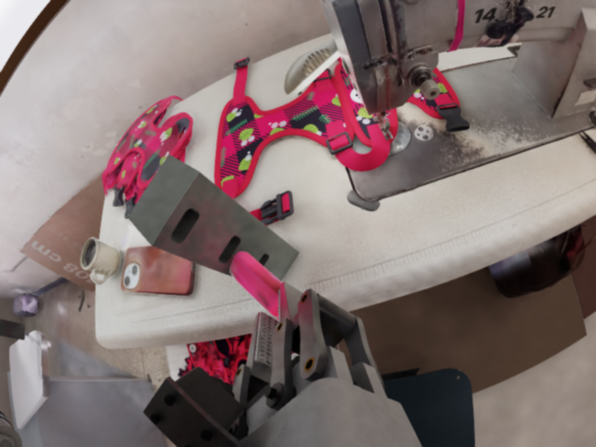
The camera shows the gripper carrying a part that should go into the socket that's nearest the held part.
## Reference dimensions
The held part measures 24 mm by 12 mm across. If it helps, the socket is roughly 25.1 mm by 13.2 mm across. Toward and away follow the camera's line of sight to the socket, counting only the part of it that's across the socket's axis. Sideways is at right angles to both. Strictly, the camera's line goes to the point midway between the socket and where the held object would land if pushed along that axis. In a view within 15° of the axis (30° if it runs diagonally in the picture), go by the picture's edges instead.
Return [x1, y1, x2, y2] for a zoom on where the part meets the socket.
[180, 210, 300, 330]
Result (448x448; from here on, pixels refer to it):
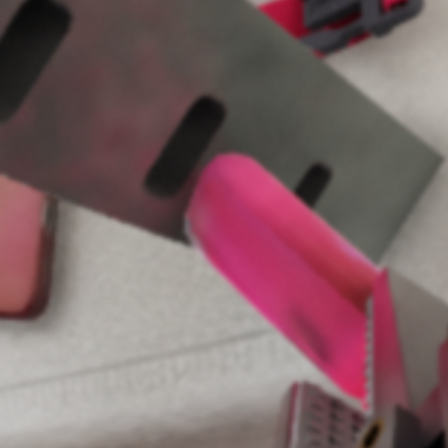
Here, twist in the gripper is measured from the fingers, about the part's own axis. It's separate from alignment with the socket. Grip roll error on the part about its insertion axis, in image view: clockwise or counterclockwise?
counterclockwise
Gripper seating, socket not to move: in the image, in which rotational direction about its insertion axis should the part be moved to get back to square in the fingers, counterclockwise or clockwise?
Clockwise
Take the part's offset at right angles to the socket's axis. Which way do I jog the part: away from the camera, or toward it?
toward
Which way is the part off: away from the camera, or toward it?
away
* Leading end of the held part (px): [207, 188]
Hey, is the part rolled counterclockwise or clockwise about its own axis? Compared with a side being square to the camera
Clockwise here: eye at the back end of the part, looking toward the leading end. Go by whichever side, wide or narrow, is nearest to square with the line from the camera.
Counterclockwise
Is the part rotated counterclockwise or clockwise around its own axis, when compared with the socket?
Counterclockwise
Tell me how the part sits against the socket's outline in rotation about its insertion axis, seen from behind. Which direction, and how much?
Counterclockwise, 25 degrees
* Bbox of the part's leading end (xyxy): [181, 150, 232, 224]
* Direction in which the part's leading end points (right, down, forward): [-0.72, -0.50, 0.48]
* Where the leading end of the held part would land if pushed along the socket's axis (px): [193, 177]
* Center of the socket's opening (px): [185, 148]
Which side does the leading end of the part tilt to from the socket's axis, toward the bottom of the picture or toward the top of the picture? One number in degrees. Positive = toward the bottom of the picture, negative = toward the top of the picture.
-5
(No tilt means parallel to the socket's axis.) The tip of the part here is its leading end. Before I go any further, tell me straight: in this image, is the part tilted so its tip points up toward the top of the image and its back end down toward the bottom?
Yes
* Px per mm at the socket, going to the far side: 2.7
